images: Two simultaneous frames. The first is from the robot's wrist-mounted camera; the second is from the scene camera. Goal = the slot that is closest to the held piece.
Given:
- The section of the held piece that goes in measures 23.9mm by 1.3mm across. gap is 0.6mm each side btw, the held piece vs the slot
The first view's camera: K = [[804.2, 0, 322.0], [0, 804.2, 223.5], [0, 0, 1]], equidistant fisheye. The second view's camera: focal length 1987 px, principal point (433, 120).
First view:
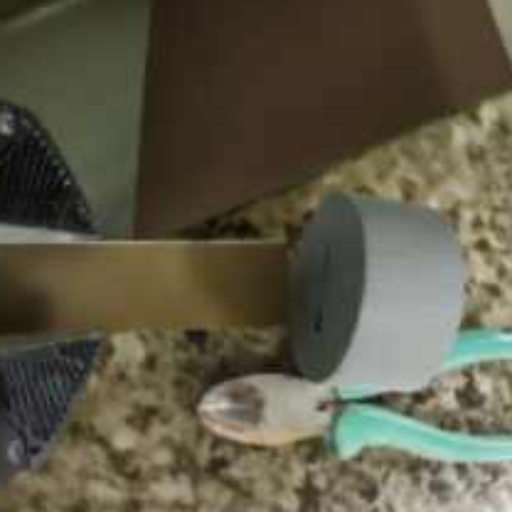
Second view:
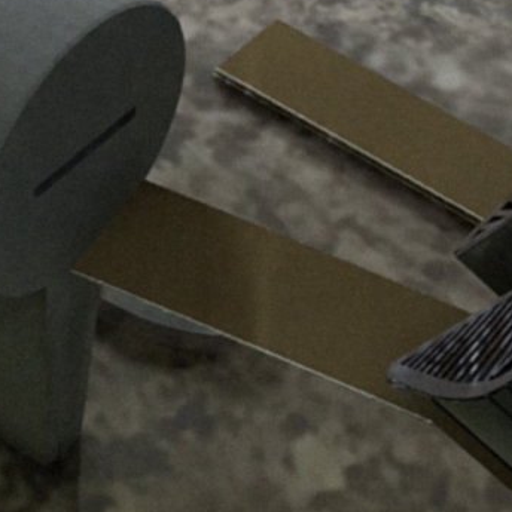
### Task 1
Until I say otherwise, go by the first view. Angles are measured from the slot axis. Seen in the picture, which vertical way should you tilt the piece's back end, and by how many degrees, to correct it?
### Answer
Up, 9°
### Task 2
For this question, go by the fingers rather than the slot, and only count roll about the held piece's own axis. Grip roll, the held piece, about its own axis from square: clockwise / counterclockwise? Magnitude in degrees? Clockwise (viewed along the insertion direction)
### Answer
Clockwise, 1°
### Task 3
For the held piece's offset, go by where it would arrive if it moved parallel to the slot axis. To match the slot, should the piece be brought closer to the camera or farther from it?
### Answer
Closer
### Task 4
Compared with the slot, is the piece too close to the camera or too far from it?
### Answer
Too far
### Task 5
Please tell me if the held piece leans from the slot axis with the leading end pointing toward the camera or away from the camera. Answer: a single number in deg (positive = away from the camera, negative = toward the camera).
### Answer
0
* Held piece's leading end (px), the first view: (288, 282)
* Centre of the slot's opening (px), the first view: (323, 286)
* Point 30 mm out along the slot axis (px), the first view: (215, 271)
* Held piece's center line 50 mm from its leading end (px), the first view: (109, 286)
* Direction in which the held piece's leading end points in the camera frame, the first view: [0.93, 0.00, 0.37]
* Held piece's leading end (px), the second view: (108, 224)
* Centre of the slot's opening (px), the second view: (85, 152)
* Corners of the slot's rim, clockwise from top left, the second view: (34, 188), (136, 105), (135, 116), (34, 200)
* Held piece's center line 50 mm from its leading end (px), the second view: (393, 347)
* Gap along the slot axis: 5.5 mm
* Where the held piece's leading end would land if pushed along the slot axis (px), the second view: (81, 208)
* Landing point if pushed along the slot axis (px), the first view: (306, 285)
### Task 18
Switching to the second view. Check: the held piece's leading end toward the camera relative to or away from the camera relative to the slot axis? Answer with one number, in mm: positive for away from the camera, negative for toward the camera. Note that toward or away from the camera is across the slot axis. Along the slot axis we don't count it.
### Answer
9.8
